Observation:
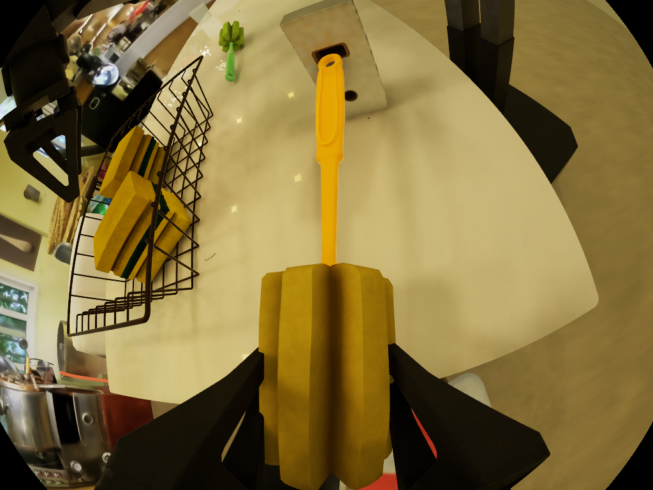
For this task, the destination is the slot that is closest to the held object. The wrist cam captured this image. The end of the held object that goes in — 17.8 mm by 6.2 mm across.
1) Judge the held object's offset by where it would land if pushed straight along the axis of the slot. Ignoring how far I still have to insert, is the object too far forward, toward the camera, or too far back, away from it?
It's too far back.
